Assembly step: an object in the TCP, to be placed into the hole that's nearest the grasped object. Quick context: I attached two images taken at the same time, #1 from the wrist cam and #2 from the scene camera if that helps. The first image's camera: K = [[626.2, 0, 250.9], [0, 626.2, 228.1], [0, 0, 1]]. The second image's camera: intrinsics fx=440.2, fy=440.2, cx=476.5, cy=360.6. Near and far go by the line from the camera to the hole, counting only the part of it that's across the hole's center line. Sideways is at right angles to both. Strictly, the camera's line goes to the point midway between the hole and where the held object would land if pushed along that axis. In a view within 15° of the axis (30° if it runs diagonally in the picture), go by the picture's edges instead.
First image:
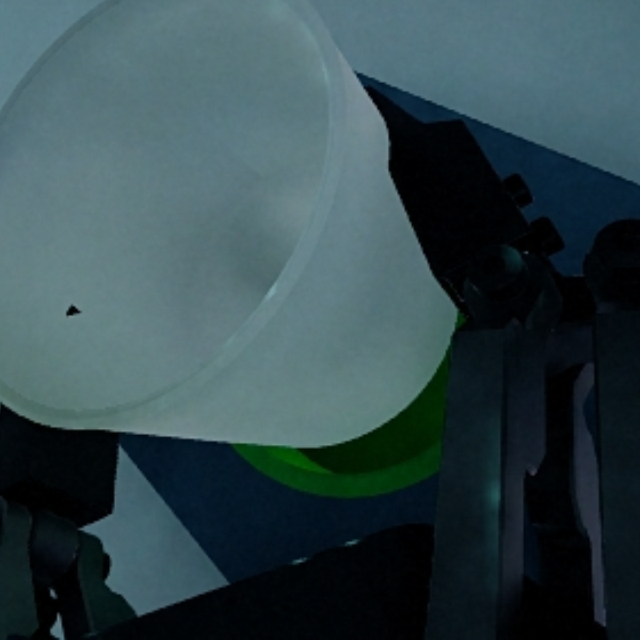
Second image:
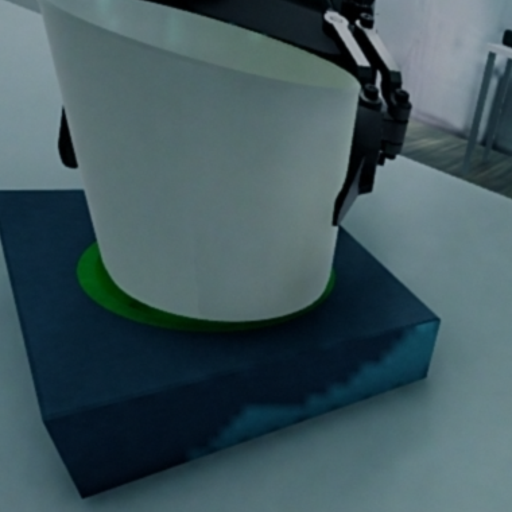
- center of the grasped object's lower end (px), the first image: [314, 294]
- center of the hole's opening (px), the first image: [339, 308]
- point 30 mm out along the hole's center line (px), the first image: [290, 269]
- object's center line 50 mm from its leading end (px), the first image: [206, 227]
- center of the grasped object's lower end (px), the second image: [228, 268]
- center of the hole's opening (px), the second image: [220, 265]
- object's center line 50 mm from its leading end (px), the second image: [225, 136]
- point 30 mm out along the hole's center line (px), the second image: [212, 192]
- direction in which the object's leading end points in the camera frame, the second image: [-0.30, 0.76, 0.57]
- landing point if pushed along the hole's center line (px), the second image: [228, 273]
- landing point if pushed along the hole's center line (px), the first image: [317, 296]
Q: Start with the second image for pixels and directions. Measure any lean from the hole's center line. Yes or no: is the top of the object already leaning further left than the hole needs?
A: no
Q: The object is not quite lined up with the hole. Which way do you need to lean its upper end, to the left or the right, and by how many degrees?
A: To the left, 3°
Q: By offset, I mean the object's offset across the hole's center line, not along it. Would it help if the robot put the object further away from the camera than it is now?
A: Yes
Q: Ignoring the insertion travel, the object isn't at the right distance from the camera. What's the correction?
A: Move it farther from the camera.
